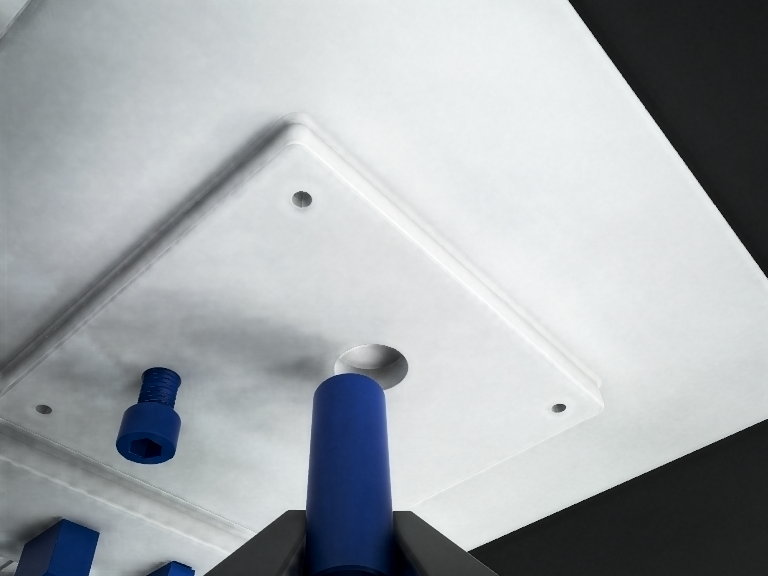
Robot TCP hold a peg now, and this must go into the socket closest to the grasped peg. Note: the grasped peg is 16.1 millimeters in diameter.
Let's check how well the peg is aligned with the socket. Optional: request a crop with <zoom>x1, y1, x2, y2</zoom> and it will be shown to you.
<zoom>130, 196, 510, 576</zoom>
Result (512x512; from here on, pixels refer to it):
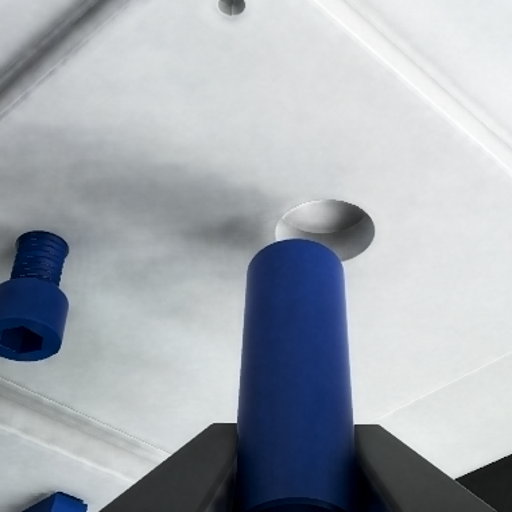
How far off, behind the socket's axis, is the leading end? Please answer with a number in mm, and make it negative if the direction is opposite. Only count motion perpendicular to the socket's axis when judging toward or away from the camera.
-2.9
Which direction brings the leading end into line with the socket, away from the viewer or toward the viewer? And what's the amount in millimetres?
away, 2.9 mm
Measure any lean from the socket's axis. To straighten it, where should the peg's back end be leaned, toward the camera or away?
It should be leaned away from the camera.
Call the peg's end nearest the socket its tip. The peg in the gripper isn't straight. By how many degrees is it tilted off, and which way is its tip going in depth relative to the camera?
10.7°, tip away from the camera
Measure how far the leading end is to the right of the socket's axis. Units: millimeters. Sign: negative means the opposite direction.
-5.2
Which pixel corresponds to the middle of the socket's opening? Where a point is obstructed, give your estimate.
[325, 233]
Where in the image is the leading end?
[295, 274]
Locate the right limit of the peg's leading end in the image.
[344, 273]
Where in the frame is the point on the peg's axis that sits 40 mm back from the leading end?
[295, 480]
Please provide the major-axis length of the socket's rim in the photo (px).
98 px
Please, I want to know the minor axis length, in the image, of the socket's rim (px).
64 px
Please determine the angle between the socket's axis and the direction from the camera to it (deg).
49.6 deg
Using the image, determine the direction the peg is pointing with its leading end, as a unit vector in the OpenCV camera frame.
[-0.04, -0.53, 0.84]
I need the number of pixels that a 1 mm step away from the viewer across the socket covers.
3.7
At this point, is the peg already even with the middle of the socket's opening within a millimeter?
no
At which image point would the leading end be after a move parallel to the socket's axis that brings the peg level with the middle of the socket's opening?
[294, 223]
